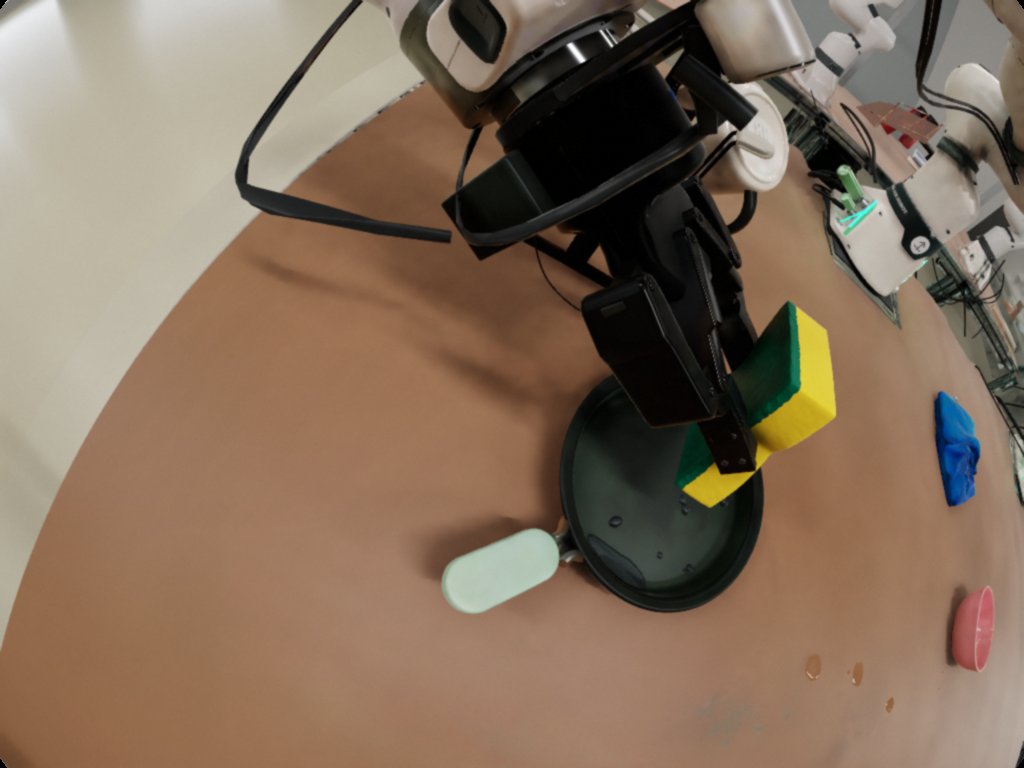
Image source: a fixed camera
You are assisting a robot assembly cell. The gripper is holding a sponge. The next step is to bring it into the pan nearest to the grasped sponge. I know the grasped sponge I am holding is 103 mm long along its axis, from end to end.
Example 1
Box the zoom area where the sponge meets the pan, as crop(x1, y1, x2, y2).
crop(470, 190, 1020, 740)
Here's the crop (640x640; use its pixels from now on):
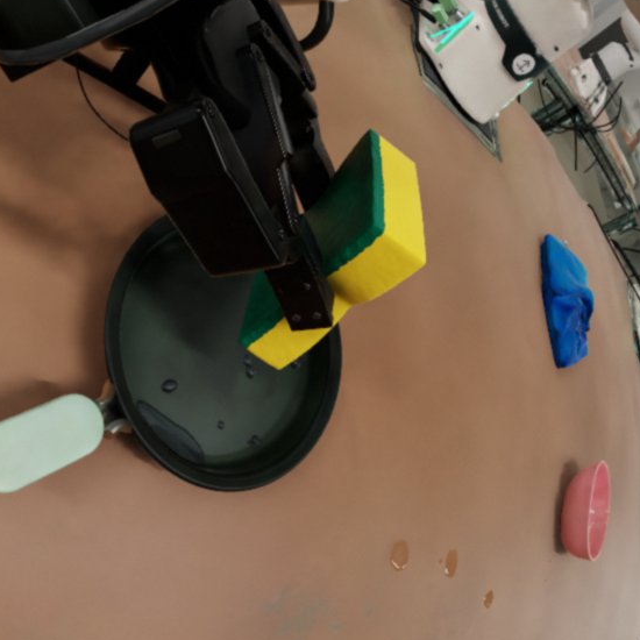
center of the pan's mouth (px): [242, 341]
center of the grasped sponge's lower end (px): [270, 302]
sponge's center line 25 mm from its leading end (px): [297, 279]
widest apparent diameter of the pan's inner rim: 270 px
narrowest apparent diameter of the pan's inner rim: 217 px
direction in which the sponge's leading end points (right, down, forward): [-0.24, 0.58, 0.78]
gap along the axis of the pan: 18.7 mm
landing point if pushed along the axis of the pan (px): [250, 310]

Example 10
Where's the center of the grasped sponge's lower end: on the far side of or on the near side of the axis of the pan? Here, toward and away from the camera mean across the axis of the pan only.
far side

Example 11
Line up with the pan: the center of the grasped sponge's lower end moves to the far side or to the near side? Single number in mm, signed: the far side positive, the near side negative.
-11.7

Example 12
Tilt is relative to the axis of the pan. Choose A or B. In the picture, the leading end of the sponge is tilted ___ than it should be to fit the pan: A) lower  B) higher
A
